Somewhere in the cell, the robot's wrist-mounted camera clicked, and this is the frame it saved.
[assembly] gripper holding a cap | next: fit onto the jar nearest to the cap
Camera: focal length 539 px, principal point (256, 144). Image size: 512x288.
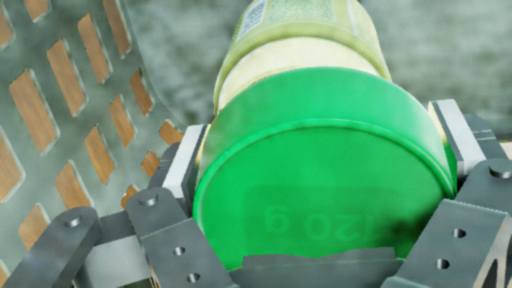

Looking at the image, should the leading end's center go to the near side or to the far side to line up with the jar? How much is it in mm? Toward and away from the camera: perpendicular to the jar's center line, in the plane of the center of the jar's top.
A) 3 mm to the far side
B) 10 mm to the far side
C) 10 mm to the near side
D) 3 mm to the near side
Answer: B

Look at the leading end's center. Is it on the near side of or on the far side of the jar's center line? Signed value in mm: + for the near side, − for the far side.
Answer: 10

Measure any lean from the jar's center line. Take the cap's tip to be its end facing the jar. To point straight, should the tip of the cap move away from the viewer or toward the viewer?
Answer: away

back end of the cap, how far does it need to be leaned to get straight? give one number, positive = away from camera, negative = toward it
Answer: -2°
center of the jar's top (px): (301, 146)
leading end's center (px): (320, 172)
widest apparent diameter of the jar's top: 181 px
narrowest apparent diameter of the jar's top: 148 px
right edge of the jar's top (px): (394, 147)
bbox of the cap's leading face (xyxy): [201, 66, 443, 253]
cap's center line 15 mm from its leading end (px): (321, 207)
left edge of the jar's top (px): (211, 146)
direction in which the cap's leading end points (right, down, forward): [0.07, -0.59, 0.80]
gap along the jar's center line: 27 mm
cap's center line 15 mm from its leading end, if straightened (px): (320, 206)
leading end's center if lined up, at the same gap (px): (300, 199)
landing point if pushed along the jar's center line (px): (318, 121)
